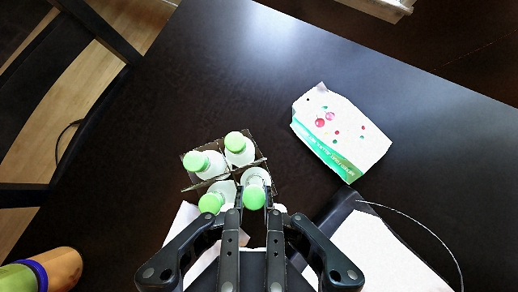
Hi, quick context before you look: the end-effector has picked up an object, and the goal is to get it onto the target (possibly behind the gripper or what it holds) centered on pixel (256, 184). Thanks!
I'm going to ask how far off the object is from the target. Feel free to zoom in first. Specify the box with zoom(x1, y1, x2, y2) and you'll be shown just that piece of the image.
zoom(210, 150, 310, 250)
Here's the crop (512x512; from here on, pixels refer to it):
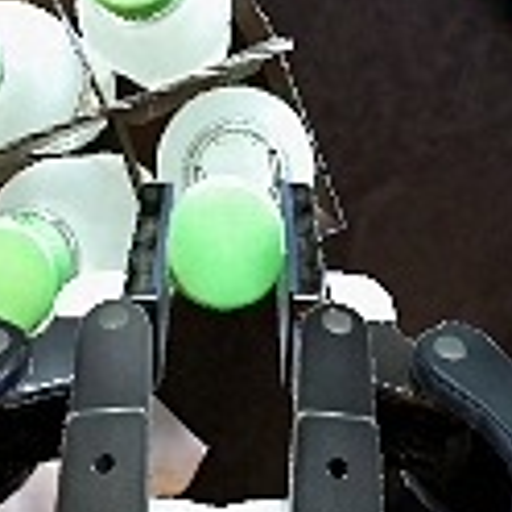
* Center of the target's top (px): (239, 177)
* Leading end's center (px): (225, 235)
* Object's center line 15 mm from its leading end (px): (225, 242)
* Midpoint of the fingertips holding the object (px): (226, 219)
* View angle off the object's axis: 5°
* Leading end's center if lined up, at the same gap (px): (239, 177)
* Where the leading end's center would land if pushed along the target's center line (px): (225, 233)

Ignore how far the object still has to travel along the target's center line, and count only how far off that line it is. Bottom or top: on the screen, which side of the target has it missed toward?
bottom

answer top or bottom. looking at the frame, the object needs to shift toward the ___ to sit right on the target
top
